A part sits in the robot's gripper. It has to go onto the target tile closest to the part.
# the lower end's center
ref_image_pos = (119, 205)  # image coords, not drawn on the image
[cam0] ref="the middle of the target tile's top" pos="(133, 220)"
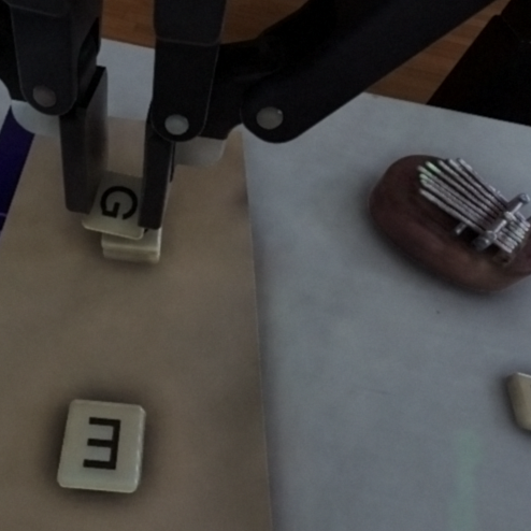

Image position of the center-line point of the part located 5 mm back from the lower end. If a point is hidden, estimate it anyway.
(117, 201)

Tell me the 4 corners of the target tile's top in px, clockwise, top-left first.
(108, 195), (163, 202), (159, 248), (100, 241)

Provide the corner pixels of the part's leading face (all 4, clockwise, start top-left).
(97, 171), (155, 183), (141, 240), (82, 227)

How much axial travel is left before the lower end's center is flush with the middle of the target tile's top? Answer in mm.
9.8 mm

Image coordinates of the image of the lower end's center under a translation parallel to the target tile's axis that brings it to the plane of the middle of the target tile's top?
(118, 222)

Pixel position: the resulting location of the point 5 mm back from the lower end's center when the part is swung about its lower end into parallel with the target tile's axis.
(119, 195)

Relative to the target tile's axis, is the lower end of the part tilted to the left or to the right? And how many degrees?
right, 5 degrees

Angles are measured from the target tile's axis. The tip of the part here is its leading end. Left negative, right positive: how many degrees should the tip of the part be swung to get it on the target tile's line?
-5°

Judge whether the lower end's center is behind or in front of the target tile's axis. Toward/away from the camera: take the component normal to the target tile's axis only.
in front

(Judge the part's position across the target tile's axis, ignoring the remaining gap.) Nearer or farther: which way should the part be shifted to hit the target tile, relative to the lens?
Farther

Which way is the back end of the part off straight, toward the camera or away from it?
Toward the camera, by 24°.

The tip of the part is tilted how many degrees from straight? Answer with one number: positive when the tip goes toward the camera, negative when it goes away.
-24°

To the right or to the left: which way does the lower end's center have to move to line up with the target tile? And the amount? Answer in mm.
right, 4.9 mm

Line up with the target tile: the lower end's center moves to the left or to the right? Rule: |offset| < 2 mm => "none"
right

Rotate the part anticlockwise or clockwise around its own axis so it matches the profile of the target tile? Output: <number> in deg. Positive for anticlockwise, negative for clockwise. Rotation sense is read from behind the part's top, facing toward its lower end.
7
